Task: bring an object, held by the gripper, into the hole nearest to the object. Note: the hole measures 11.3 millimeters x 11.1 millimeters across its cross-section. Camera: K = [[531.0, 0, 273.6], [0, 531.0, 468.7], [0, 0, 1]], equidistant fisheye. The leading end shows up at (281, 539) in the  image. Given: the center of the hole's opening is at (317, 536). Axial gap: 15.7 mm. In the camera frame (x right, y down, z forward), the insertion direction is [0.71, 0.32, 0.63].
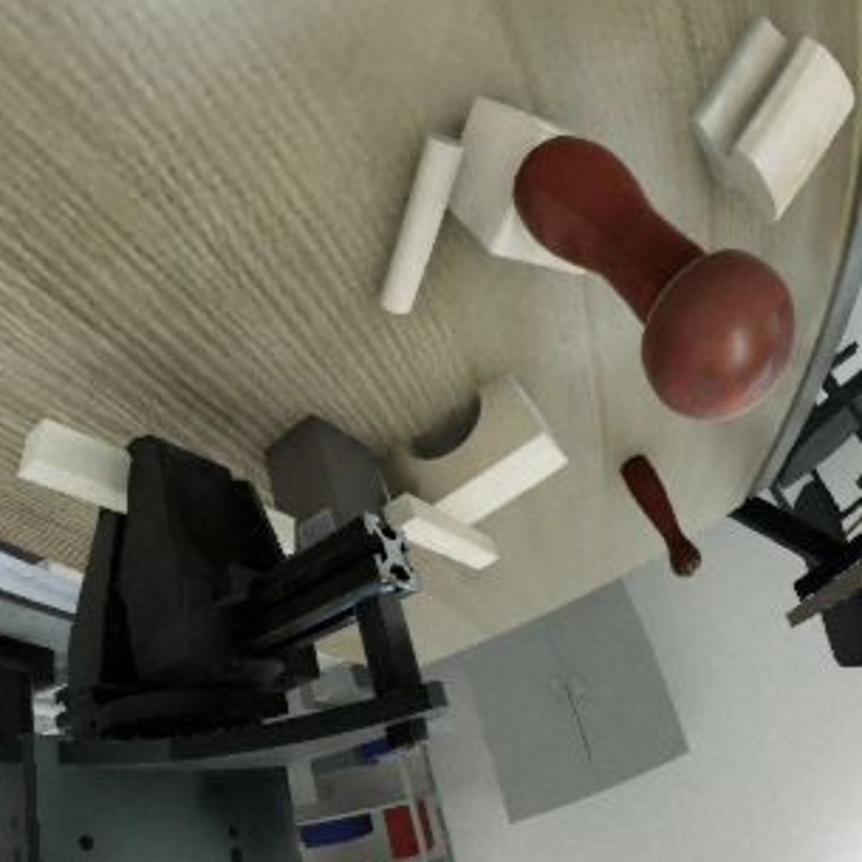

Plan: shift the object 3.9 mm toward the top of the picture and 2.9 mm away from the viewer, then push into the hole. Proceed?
No. Turn the object 15.0° anticlockwise, as seen from its tail end. Then make that move, and guide it straight in.
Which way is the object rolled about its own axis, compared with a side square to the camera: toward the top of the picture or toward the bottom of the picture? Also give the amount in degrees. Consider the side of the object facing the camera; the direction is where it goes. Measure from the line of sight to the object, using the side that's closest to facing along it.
Up, 26.1°
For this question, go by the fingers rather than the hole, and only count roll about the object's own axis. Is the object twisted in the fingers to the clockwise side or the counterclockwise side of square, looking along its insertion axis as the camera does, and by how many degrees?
the clockwise side, 14.4 degrees
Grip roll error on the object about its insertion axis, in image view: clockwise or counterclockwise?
clockwise
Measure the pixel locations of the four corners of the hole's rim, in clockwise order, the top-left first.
(300, 528), (327, 510), (336, 544), (307, 561)
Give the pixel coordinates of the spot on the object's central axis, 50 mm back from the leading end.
(114, 479)
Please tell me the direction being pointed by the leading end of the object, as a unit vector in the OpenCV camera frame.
[0.71, 0.33, 0.62]
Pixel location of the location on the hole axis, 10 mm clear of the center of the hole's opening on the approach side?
(294, 527)
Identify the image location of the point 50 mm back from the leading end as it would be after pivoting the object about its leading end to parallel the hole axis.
(114, 481)
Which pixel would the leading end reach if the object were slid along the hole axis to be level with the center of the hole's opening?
(320, 551)
